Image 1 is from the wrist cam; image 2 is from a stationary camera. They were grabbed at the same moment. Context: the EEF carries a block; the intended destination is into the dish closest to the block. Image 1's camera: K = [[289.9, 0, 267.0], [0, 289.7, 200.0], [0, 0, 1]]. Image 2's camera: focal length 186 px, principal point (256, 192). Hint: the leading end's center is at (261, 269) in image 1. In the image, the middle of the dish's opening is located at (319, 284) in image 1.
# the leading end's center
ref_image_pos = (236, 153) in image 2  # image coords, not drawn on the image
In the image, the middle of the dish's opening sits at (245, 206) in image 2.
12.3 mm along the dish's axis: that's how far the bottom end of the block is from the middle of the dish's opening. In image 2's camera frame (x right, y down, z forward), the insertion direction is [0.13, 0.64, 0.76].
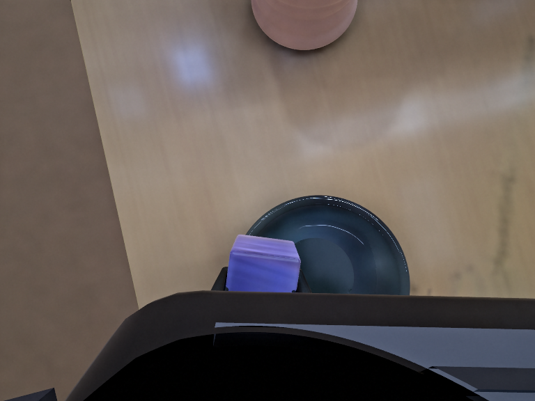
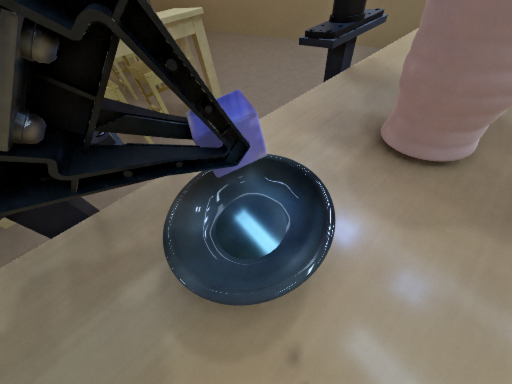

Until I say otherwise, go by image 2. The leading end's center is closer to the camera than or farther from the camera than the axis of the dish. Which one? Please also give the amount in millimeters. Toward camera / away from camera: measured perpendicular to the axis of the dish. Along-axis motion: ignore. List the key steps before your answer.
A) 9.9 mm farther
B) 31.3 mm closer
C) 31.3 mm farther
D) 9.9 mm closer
Image 2: leading end at (236, 153), dish at (245, 206)
Image 1: leading end at (261, 269), dish at (319, 284)
Let g be the gap along the axis, d the offset away from image 2's camera, and s the offset to the right in image 2
s ≈ 3.3 mm
In image 2 it looks 32.3 mm out along the axis: 0.6 g + 0.8 d - 0.02 s = 32.3
In image 1 it looks -19.8 mm out along the axis: 0.3 g - 0.68 d - 0.67 s = -19.8
Solving: g = 12.2 mm, d = 31.3 mm
Answer: C
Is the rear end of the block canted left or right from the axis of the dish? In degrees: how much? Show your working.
Leading end at (236, 153)
10 mm back along its center line: (230, 140)
If it were straight, that would be at (233, 139)
The difference has a component of 2.3 px left
At about 1.77 px/mm, that's 2.3 / 1.77 = 1.3 mm
Its rear end leans asin(1.3 / 10) = 7° that way, so its leading end points right
Answer: left, 7°
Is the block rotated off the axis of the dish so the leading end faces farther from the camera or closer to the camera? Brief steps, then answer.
If it were straight, the block would be seen about 53° from end-on
It's seen about 50° from end-on
Its rear end leans 53 - 50 = 3° closer to the camera, so its leading end points farther from the camera
Answer: farther
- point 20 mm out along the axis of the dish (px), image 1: (327, 296)
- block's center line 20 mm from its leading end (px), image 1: (260, 286)
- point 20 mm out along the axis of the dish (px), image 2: (237, 182)
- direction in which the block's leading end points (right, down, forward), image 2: [0.24, 0.56, 0.80]
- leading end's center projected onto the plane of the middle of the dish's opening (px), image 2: (240, 168)
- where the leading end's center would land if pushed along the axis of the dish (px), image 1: (262, 264)
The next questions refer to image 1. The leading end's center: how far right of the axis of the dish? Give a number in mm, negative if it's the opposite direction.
-29.6
